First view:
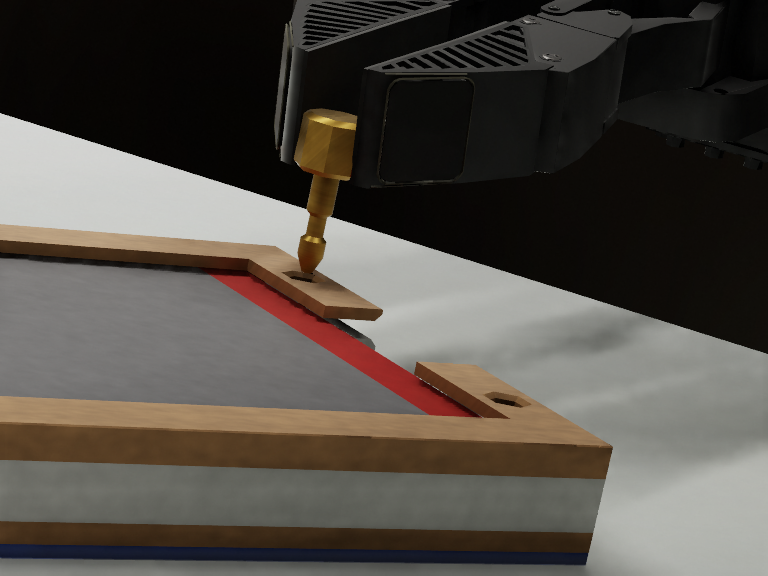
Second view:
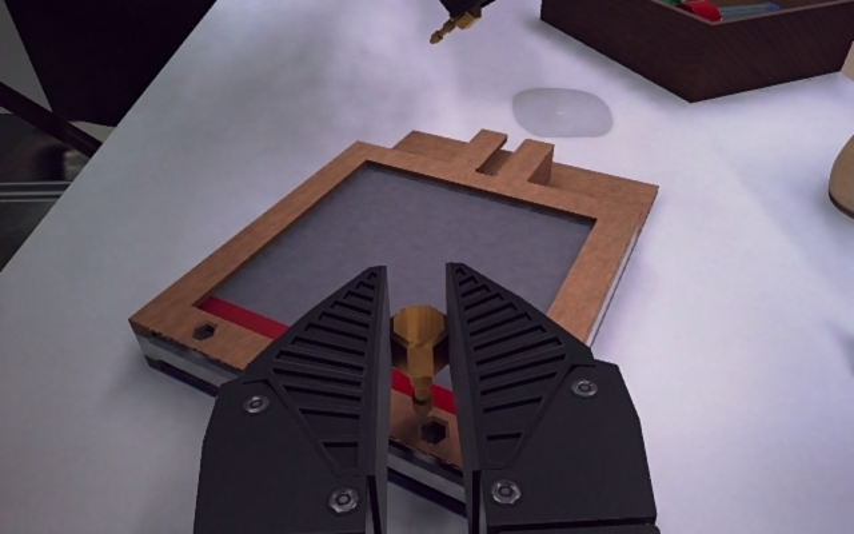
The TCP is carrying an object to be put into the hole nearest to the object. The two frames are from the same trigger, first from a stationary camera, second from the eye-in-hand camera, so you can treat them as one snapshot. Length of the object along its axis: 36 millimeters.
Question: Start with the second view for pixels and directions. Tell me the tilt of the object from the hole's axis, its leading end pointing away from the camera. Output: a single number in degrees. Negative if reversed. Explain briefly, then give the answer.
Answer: If it were straight, the object would be seen about 37° from end-on
It's seen about 38° from end-on
Its tail end leans 38 - 37 = 1° away from the camera, so its leading end points toward the camera
So: -1
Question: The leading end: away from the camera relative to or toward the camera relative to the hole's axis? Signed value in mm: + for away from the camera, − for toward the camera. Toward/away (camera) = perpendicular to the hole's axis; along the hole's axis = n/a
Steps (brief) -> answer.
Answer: The second view: leading end at (423, 414), hole at (433, 430)
The first view: leading end at (306, 272), hole at (303, 276)
Let g be the gap along the axis, d the offset away from the second view's camera, and s the offset to the right in the second view
s ≈ -2.8 mm
In the second view it looks 4.5 mm out along the axis: 0.58 g + 0.81 d + 0.01 s = 4.5
In the first view it looks 1.2 mm out along the axis: 0.98 g - 0.18 d + 0.11 s = 1.2
Solving: g = 2.3 mm, d = 4.0 mm
So: 4.0
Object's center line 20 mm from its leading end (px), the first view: (324, 187)
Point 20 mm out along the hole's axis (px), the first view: (320, 192)
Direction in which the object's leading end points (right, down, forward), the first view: [-0.21, 0.95, 0.22]
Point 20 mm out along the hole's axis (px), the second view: (432, 384)
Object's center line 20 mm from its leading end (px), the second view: (420, 367)
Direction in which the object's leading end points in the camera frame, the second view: [0.03, 0.78, 0.63]
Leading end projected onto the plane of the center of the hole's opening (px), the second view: (423, 419)
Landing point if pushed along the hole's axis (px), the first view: (304, 281)
